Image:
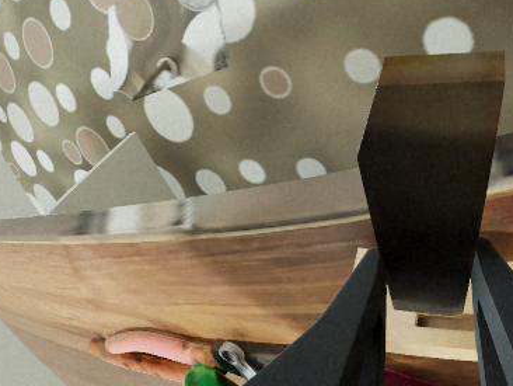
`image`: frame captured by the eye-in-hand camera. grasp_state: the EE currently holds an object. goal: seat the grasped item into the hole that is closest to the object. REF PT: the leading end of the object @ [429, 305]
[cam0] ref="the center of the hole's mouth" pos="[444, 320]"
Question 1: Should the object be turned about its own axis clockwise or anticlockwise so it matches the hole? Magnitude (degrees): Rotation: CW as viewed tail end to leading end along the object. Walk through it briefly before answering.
Across its leading end, its midline runs from [395, 301] to [463, 307]
Matched to the hole, that would run from [395, 301] to [463, 308]
So it's rolled about 1° anticlockwise
Answer: clockwise, 1 degree
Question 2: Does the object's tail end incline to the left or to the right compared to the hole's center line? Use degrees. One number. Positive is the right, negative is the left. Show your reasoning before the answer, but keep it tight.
Leading end at [429, 305]
50 mm back along its center line: [428, 231]
If it were straight, that would be at [422, 230]
The difference has a component of 5.3 px to the right
At about 4.67 px/mm, that's 5.3 / 4.67 = 1.1 mm
Its tail end leans asin(1.1 / 50) = 1° that way, so its leading end points to the left
Answer: 1
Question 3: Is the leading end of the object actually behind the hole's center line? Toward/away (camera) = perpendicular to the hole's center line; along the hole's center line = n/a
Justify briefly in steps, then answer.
Leading end at [429, 305], hole at [444, 320]
Gap along the axis ≈ 34.2 mm
Pushed straight in, it lands at [431, 333]
Its miss has a component of 12.9 px toward the viewer
Scale that way ≈ 2.46 px/mm
Offset = 12.9 / 2.46 = 5.2 mm
Answer: no
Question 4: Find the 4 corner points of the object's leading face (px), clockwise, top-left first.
[396, 292], [463, 299], [462, 316], [393, 310]
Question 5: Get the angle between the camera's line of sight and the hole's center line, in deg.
17 degrees
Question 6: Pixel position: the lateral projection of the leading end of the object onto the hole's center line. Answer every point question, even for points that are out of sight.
[445, 289]
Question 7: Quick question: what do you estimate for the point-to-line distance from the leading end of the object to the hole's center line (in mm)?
7.3 mm
